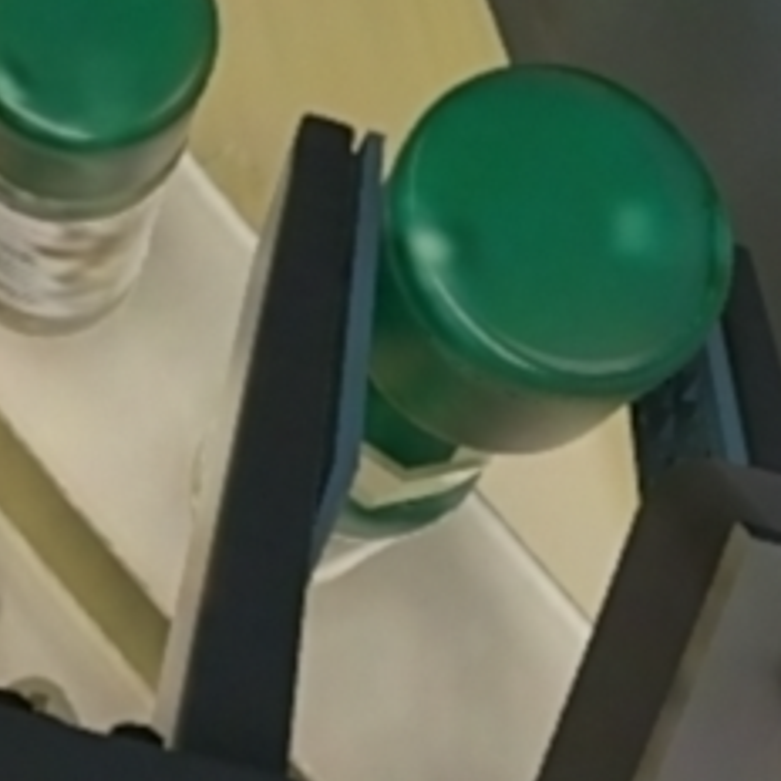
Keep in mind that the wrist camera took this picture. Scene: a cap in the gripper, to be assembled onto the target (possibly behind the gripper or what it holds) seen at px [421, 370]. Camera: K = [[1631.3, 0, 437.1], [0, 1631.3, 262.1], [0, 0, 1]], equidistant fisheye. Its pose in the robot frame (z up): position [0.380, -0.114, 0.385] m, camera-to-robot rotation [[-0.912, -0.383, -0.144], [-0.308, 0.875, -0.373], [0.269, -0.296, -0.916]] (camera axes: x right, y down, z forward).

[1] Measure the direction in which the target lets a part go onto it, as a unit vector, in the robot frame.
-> [0.00, 0.00, -1.00]
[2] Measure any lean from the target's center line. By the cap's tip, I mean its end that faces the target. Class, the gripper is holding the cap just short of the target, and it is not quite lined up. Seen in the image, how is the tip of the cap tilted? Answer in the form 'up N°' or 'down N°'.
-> down 5°
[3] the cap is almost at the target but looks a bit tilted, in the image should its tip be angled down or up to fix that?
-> its tip should be angled up.
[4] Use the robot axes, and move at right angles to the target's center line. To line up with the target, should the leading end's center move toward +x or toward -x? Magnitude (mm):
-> 0 mm
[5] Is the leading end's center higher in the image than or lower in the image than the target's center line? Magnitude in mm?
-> 0 mm
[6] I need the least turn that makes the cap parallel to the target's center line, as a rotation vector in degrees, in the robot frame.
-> [-5, -1, 0]
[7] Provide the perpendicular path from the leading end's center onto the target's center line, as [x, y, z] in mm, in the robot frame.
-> [0.0, 0.0, 0.0]
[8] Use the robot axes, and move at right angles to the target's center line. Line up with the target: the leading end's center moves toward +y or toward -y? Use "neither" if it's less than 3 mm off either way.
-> neither
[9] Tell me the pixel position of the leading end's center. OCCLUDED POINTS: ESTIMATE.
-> (496, 303)
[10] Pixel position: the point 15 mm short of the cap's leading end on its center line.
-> (544, 249)
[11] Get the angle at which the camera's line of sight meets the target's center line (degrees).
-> 21
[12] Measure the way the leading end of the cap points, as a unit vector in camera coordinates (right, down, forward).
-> [-0.29, 0.38, 0.88]
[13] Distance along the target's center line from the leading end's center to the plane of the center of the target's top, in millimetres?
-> 31 mm
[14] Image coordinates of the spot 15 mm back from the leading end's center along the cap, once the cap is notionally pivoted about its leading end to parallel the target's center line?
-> (542, 261)
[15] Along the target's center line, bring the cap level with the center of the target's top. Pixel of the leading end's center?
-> (421, 370)
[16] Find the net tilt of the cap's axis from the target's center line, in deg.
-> 5
